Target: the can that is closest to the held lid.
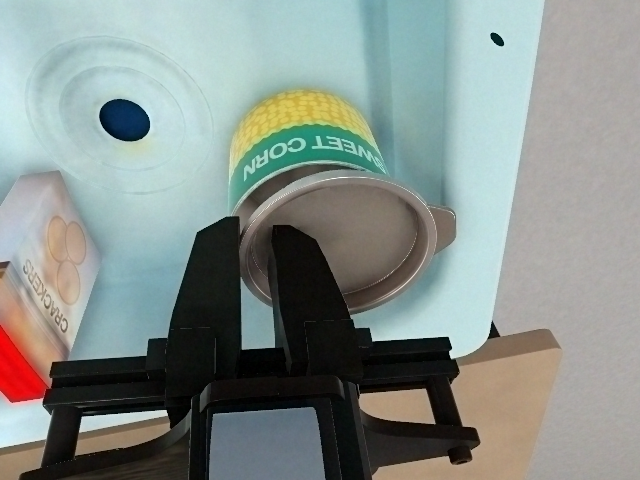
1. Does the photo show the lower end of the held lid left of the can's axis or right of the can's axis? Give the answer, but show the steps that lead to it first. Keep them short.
Leading end at (334, 238), can at (317, 239)
Gap along the axis ≈ 5.0 mm
Pushed straight in, it lands at (332, 228)
Its miss has a component of 16.6 px right
Scale that way ≈ 3.0 px/mm
Offset = 16.6 / 3.0 = 5.5 mm
So: right

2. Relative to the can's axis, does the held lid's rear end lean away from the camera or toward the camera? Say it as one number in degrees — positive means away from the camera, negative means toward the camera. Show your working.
Leading end at (334, 238)
10 mm back along its center line: (339, 260)
If it were straight, that would be at (339, 258)
The difference has a component of 1.6 px away from the camera
At about 2.37 px/mm, that's 1.6 / 2.37 = 0.7 mm
Its rear end leans asin(0.7 / 10) = 4° that way, so its leading end points toward the camera
So: 4

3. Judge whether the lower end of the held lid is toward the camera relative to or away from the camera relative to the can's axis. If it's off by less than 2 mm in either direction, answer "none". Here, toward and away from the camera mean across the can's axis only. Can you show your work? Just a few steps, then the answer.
Leading end at (334, 238), can at (317, 239)
Gap along the axis ≈ 5.0 mm
Pushed straight in, it lands at (332, 228)
Its miss has a component of 7.3 px toward the camera
Scale that way ≈ 2.3 px/mm
Offset = 7.3 / 2.3 = 3.2 mm
So: toward
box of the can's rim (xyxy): [230, 164, 402, 298]
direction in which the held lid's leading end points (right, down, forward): [-0.13, -0.69, 0.71]
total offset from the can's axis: 6.4 mm
